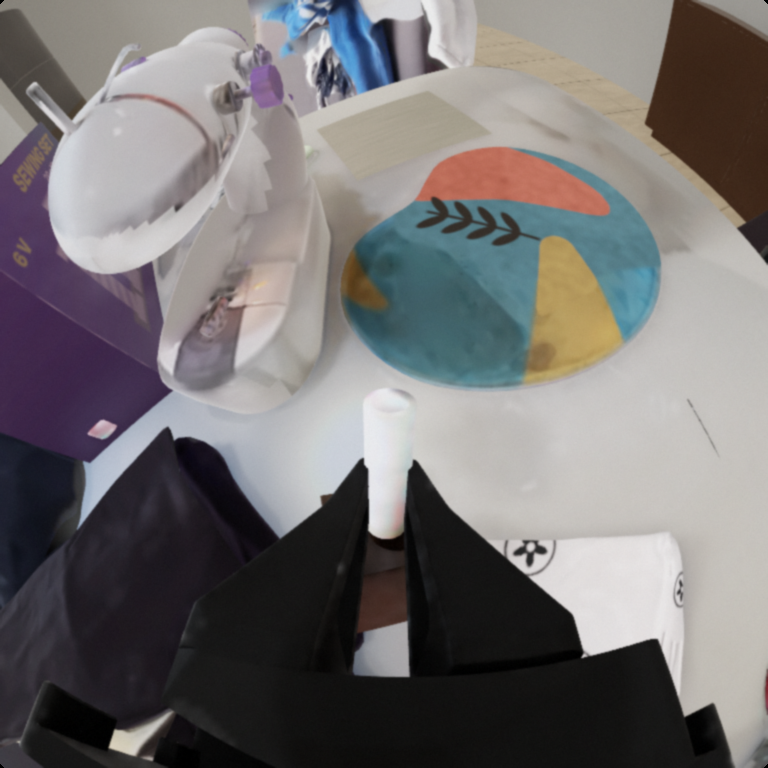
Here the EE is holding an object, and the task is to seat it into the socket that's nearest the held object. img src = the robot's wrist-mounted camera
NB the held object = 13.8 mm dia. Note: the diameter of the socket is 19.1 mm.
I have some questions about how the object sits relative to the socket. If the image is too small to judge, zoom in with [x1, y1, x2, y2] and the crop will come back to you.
[270, 360, 480, 570]
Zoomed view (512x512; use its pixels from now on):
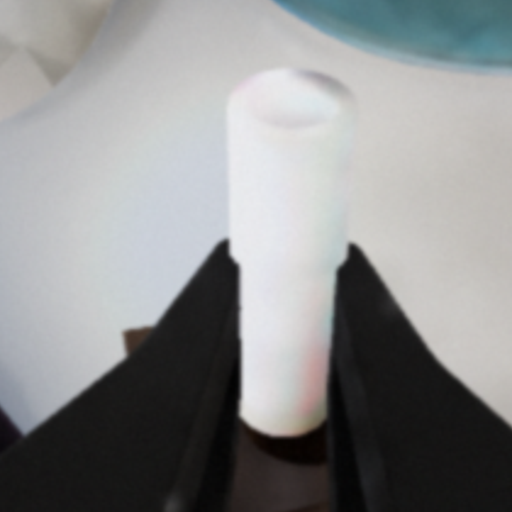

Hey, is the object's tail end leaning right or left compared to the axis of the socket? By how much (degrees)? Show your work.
Leading end at (284, 399)
50 mm back along its center line: (293, 100)
If it were straight, that would be at (281, 80)
The difference has a component of 12.5 px right
At about 9.23 px/mm, that's 12.5 / 9.23 = 1.4 mm
Its tail end leans asin(1.4 / 50) = 2° that way, so its leading end points left
Final answer: right, 2°

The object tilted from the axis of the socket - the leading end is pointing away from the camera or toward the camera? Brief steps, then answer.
If it were straight, the object would be seen about 44° from end-on
It's seen about 39° from end-on
Its tail end leans 44 - 39 = 5° toward the camera, so its leading end points away from the camera
Final answer: away
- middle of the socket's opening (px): (309, 414)
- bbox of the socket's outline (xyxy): [241, 368, 377, 464]
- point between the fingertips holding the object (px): (287, 276)
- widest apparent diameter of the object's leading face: 99 px
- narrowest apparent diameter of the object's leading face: 75 px
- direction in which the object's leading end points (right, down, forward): [-0.02, 0.87, 0.50]
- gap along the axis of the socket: 2.8 mm
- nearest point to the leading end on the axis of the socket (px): (310, 400)
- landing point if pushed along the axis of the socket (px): (284, 412)
